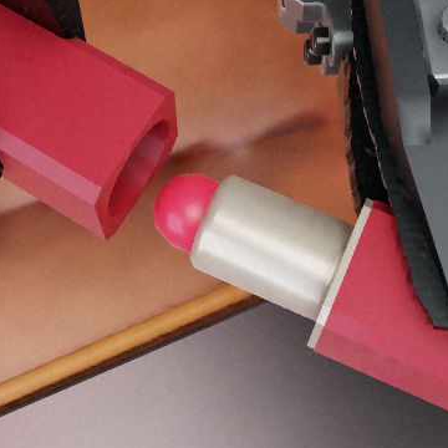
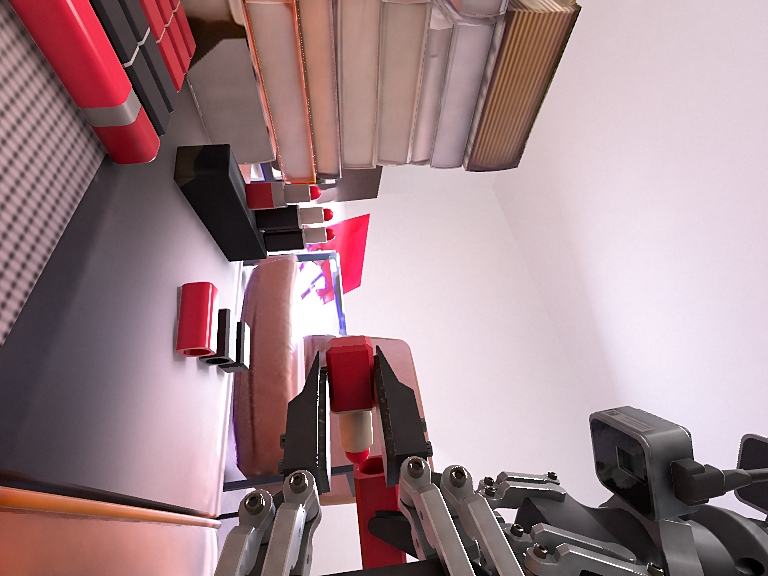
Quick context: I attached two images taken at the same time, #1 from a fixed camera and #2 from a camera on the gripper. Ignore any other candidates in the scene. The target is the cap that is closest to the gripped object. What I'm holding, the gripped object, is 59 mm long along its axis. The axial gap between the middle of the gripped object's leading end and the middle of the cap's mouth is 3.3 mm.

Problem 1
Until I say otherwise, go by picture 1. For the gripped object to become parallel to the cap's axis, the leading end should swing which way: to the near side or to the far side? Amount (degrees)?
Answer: Far side, 1 deg

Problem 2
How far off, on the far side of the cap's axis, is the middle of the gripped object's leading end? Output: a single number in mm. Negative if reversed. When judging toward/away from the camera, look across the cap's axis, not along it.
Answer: 7.3

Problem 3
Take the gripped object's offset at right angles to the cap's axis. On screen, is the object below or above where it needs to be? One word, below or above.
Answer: below

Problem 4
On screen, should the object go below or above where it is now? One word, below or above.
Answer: above

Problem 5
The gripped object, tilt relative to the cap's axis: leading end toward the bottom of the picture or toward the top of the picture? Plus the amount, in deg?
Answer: Down, 7 deg

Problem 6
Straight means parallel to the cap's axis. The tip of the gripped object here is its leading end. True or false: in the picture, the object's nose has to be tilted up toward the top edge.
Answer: True
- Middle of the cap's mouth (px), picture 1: (139, 168)
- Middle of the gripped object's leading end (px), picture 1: (159, 198)
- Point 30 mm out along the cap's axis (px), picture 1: (314, 270)
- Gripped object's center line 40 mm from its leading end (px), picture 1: (402, 301)
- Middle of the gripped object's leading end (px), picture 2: (358, 460)
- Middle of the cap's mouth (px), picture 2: (374, 465)
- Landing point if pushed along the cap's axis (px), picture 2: (358, 467)
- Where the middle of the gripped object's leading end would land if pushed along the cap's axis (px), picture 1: (141, 187)
